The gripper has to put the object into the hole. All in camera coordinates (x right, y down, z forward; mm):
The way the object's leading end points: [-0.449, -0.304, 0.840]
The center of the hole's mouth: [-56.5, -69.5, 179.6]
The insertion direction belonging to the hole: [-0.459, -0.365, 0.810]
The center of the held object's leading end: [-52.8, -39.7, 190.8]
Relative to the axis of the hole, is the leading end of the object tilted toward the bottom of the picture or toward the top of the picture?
down
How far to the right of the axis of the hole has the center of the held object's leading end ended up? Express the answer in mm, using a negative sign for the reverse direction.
2
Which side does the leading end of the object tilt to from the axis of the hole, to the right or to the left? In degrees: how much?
right, 1 degree
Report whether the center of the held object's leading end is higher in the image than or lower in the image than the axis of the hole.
lower
